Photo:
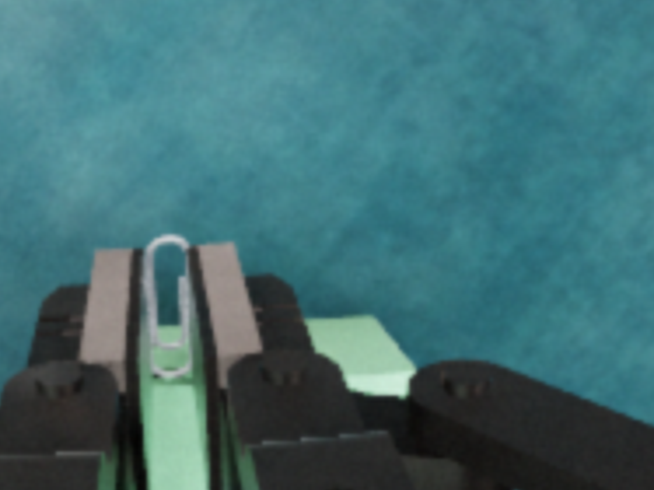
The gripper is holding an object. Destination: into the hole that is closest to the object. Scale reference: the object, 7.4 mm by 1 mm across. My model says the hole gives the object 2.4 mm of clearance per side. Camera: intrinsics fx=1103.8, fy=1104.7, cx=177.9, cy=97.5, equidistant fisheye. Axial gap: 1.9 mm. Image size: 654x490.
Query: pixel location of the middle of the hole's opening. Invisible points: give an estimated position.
(182, 373)
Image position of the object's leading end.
(172, 376)
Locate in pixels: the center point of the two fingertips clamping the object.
(169, 330)
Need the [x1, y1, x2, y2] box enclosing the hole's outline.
[144, 366, 221, 379]
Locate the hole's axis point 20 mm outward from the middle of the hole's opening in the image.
(177, 250)
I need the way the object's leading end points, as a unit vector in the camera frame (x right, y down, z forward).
[0.04, 0.84, 0.54]
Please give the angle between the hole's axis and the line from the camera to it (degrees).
75 degrees
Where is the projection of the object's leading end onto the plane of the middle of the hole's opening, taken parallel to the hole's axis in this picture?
(172, 388)
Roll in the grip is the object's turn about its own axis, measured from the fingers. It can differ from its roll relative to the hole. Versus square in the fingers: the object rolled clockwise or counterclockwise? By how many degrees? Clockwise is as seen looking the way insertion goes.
Unclear from this view: somewhere between 4 degrees clockwise and 30 degrees counterclockwise. A closer look or another angle would help.
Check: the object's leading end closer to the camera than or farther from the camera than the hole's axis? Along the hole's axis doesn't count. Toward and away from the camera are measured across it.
Closer
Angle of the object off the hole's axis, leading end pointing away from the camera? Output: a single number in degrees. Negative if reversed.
32
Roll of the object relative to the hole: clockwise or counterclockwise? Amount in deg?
Unclear from this view: somewhere between 18 degrees clockwise and 17 degrees counterclockwise. I'd look again from closer, or from another side.
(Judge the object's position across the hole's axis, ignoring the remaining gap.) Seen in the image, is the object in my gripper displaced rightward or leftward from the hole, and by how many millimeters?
Leftward, 2 mm
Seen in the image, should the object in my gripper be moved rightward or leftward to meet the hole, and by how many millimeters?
Rightward, 2 mm
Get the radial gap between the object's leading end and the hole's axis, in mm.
9 mm
